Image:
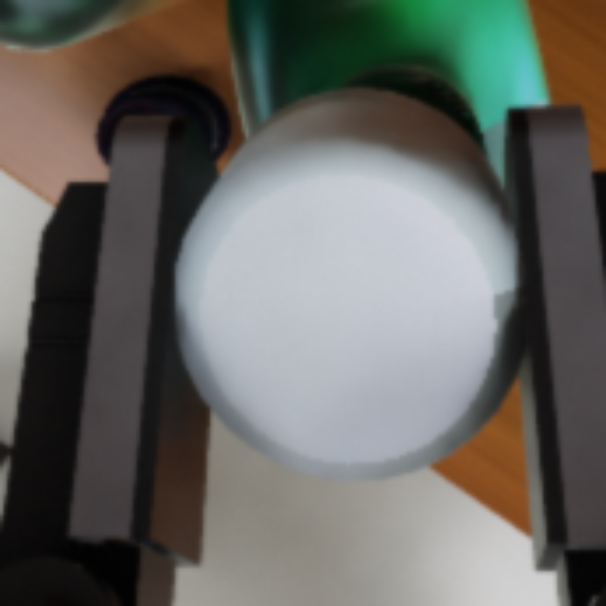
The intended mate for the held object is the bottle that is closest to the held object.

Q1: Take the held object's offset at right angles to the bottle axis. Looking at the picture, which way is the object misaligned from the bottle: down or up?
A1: Down
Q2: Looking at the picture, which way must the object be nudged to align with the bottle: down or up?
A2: Up
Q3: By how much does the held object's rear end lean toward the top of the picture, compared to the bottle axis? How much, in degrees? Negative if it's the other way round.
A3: -4
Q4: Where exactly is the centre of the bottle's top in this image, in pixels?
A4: (396, 182)
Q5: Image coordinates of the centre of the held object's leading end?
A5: (360, 236)
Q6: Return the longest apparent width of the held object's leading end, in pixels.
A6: 302
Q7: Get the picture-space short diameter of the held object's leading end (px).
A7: 290
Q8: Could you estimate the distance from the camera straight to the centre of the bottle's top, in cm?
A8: 15.1 cm
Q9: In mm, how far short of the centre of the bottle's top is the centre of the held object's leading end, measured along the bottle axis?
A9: Hard to tell when looking along the axis: roughly 4 to 20 mm. A side view would settle it.
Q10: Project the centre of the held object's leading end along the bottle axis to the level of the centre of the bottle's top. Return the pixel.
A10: (364, 201)
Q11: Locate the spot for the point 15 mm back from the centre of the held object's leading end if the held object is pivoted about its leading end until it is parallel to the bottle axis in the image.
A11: (355, 274)
